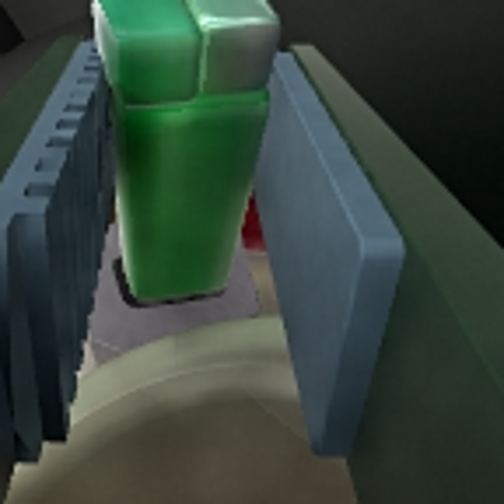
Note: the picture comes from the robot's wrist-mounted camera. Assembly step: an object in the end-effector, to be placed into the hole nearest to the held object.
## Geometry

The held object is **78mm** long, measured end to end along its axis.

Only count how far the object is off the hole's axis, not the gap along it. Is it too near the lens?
Yes

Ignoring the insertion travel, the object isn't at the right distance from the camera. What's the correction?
Move it farther from the camera.

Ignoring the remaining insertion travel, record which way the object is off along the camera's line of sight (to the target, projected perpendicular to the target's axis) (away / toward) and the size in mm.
Toward, 1.9 mm

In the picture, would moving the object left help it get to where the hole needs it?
Yes

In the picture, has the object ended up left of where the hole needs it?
No
